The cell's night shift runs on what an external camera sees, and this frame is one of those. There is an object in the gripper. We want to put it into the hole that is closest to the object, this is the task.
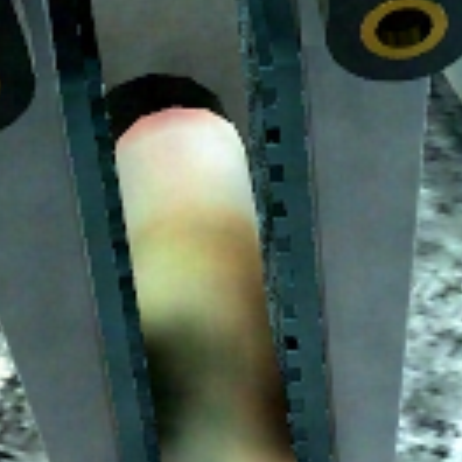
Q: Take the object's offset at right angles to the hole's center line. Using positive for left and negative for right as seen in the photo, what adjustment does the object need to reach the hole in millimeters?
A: +2 mm
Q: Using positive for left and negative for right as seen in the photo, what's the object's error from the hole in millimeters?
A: -2 mm
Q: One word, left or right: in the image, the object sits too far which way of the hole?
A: right
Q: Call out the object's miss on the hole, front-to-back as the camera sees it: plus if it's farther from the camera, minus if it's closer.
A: -1 mm
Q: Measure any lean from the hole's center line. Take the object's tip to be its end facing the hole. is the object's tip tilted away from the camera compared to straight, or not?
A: no
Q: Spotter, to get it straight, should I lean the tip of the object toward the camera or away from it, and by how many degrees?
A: Away from the camera, 4.7°
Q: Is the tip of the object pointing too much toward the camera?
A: Yes
